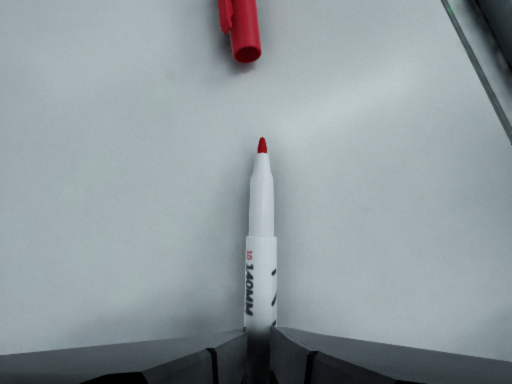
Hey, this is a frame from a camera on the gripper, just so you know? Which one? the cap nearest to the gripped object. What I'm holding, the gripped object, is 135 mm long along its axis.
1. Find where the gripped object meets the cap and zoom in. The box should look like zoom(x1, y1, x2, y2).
zoom(160, 0, 450, 290)
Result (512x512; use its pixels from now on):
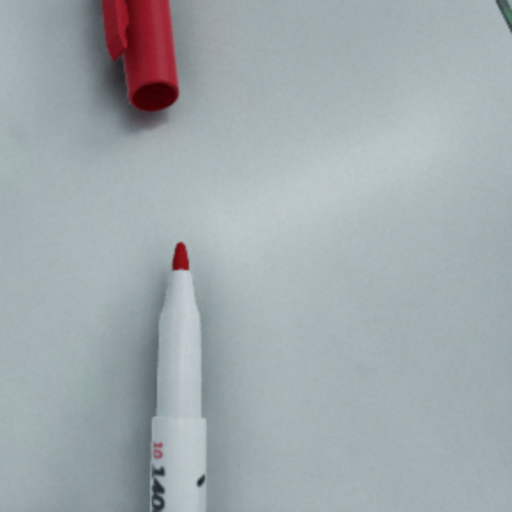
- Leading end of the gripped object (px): [180, 242]
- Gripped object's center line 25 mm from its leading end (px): [179, 364]
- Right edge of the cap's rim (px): [176, 93]
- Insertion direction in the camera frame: [-0.13, -0.99, 0.01]
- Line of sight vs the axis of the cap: 59°
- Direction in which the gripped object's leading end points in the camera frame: [0.01, -0.98, 0.18]
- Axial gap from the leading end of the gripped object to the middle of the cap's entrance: 31.9 mm
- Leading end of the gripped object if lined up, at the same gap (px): [173, 246]

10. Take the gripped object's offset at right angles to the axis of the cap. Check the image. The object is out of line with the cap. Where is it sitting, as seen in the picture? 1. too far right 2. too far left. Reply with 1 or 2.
1

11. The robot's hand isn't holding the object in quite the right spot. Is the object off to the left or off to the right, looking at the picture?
It's off to the right.

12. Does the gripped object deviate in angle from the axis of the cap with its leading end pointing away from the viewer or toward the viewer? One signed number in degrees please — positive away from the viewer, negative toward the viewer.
10

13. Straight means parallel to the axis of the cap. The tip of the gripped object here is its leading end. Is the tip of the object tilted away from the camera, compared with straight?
Yes

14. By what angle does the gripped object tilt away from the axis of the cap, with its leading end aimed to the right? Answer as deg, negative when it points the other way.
7

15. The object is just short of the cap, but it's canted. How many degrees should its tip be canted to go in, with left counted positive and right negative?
+7°

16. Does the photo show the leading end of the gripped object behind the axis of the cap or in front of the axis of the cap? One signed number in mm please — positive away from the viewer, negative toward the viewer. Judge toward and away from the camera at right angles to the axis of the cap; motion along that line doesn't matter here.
-2.7

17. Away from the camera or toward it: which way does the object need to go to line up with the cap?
away
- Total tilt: 13°
